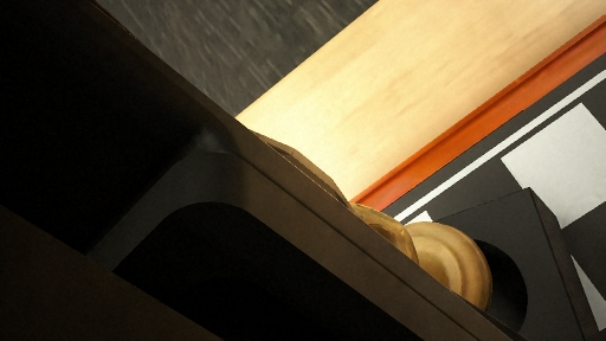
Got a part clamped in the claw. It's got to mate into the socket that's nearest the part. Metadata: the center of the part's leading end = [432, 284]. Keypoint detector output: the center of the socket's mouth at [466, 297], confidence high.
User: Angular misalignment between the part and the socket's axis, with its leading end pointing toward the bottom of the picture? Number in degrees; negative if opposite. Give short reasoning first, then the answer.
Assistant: Leading end at [432, 284]
10 mm back along its center line: [419, 281]
If it were straight, that would be at [420, 279]
The difference has a component of 2.4 px toward the bottom of the picture
At about 3.46 px/mm, that's 2.4 / 3.46 = 0.7 mm
Its back end leans asin(0.7 / 10) = 4° that way, so its leading end points toward the top of the picture
Answer: -4

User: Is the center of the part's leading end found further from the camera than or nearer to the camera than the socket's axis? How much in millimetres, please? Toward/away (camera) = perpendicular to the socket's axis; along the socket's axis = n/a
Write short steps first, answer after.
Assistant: Leading end at [432, 284], socket at [466, 297]
Gap along the axis ≈ 33.1 mm
Pushed straight in, it lands at [466, 297]
Its miss has a component of 0.3 px nearer to the camera
Scale that way ≈ 2.88 px/mm
Offset = 0.3 / 2.88 = 0.1 mm
Answer: 0.1 mm nearer

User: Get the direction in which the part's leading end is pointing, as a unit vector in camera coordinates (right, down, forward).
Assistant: [0.53, 0.21, 0.82]

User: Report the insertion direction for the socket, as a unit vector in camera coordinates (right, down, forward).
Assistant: [0.52, 0.28, 0.81]

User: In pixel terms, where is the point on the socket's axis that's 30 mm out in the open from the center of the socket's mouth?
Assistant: [435, 285]
